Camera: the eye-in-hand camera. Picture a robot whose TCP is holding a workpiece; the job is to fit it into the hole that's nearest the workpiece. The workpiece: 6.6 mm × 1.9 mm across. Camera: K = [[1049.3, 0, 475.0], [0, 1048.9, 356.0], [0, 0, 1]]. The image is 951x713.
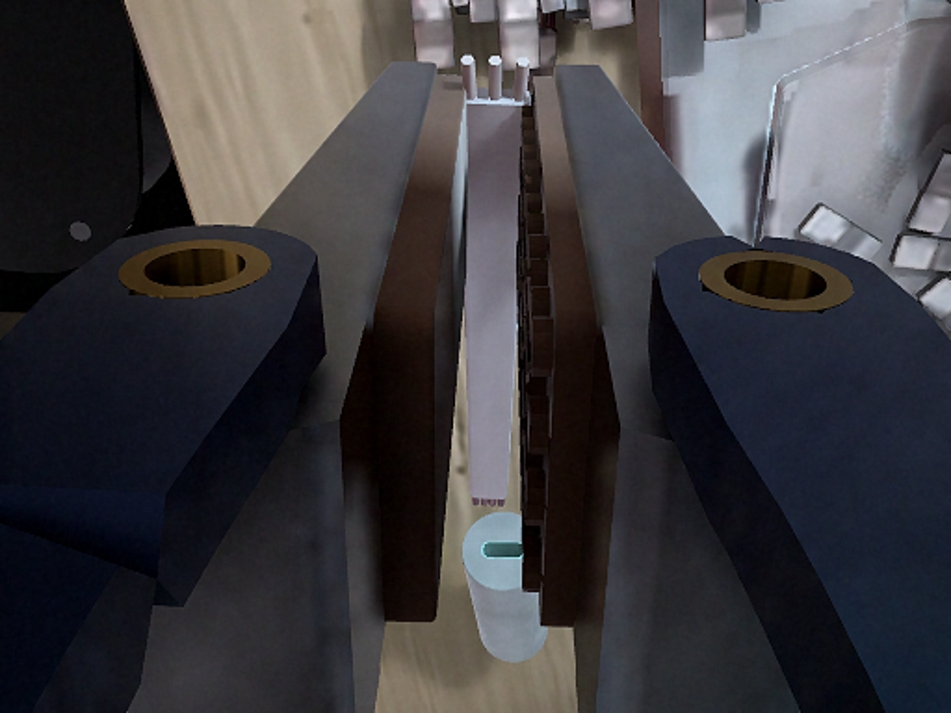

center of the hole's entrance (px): (503, 549)
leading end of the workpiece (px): (488, 503)
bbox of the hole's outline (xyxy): [483, 542, 522, 557]
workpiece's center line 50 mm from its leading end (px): (490, 378)
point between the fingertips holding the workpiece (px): (492, 184)
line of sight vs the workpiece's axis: 20°
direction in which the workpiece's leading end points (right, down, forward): [0.01, 0.47, 0.88]
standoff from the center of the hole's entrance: 18.0 mm
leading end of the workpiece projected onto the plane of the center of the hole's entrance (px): (493, 539)
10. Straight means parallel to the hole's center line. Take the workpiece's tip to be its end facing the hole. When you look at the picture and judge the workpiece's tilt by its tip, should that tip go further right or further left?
The tip should go further right.
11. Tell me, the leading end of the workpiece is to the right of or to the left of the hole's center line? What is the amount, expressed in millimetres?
left, 1.5 mm
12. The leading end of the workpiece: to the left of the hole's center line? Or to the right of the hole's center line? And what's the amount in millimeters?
left, 1.5 mm
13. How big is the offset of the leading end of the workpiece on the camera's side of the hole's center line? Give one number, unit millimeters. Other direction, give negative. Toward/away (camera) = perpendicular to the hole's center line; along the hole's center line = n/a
-2.5
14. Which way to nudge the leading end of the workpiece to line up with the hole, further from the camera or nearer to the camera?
nearer
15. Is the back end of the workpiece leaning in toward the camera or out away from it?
toward
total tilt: 5°
